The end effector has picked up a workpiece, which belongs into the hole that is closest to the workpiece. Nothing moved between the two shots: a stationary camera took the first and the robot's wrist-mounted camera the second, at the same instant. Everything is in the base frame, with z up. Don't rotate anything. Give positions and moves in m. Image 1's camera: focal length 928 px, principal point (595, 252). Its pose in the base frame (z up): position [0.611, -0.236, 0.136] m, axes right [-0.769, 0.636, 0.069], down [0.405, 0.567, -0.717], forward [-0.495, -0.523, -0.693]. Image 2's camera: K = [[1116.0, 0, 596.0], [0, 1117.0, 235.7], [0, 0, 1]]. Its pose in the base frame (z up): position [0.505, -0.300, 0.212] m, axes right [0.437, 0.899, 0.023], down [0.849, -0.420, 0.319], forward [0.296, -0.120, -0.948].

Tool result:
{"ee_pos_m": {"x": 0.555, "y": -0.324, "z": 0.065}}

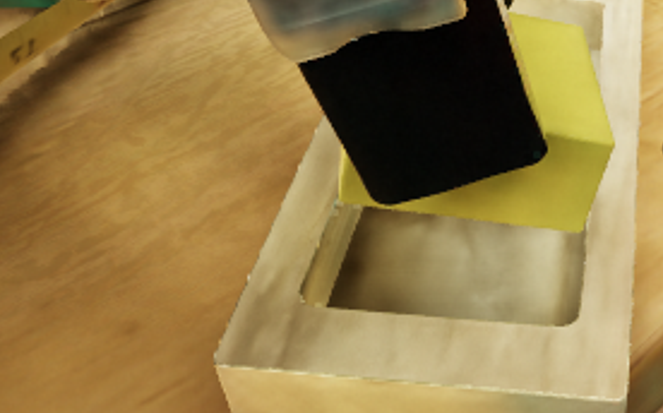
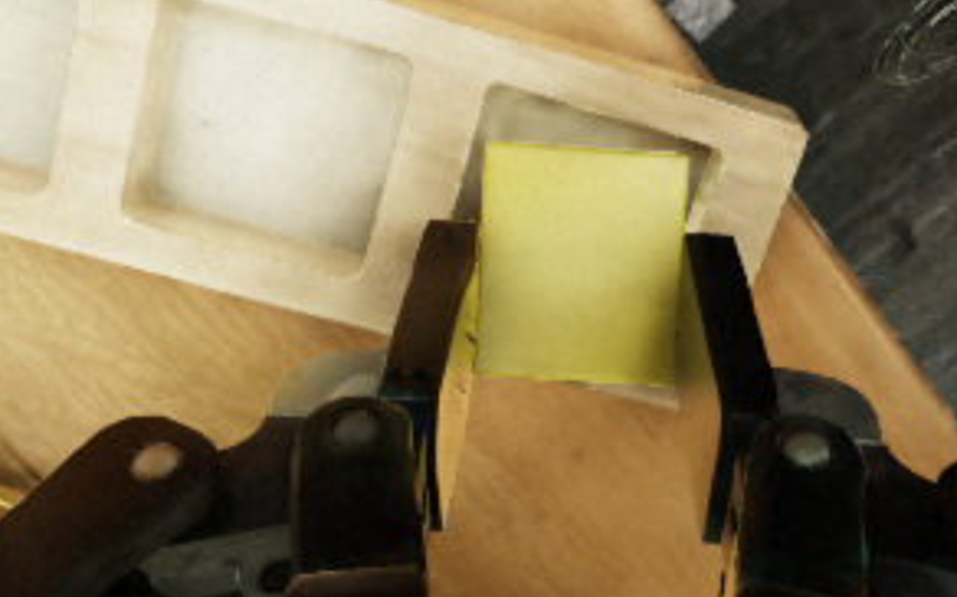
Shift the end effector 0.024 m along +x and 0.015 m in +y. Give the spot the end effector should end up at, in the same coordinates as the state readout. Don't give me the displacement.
{"x": 0.579, "y": -0.309, "z": 0.065}
